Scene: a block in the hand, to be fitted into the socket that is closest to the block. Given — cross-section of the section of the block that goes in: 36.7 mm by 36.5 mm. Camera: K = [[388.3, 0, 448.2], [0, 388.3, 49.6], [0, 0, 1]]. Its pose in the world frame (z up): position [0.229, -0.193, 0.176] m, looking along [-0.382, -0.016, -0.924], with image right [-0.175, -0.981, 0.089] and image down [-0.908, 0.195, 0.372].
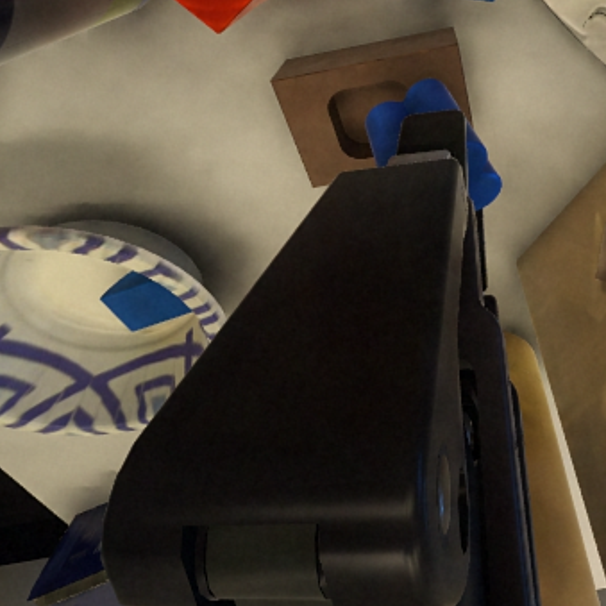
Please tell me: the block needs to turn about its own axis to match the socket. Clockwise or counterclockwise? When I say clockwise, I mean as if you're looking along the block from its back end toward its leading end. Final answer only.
clockwise
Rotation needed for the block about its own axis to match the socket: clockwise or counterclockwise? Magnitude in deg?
clockwise, 13°
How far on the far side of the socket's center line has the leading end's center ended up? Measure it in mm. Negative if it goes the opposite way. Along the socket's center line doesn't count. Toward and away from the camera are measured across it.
-7.5
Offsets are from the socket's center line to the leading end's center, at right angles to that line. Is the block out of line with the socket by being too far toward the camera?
Yes
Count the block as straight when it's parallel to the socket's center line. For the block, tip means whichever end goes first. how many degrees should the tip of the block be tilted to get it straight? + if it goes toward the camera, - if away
-4°
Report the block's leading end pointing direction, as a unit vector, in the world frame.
[0.14, 0.27, -0.95]
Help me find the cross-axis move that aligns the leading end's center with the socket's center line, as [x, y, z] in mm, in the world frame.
[-2.3, 18.7, 0.0]
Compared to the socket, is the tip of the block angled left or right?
Left.
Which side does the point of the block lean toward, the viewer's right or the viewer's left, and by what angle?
The viewer's left, 17°
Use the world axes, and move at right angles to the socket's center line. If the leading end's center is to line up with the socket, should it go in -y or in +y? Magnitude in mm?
+y, 18.7 mm
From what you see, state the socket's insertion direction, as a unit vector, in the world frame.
[0.00, 0.00, -1.00]
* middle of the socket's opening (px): (375, 121)
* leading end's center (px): (415, 122)
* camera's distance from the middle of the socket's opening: 18.1 cm
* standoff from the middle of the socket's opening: 11.2 mm
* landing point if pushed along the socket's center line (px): (415, 109)
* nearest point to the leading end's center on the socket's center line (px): (373, 135)
